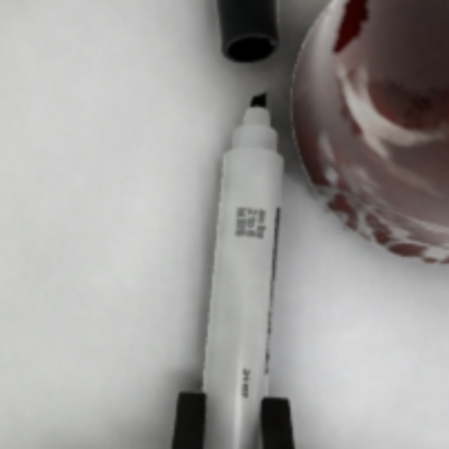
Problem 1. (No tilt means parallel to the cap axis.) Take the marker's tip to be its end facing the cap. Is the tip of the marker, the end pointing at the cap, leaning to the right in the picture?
Yes

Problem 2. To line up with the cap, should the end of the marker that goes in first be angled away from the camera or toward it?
toward

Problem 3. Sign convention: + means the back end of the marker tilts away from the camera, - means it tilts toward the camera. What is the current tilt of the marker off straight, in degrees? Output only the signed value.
-6

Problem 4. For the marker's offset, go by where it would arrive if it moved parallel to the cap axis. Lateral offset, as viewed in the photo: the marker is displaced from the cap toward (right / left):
Right

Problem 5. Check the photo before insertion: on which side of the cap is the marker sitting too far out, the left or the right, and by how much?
The right, 2 mm
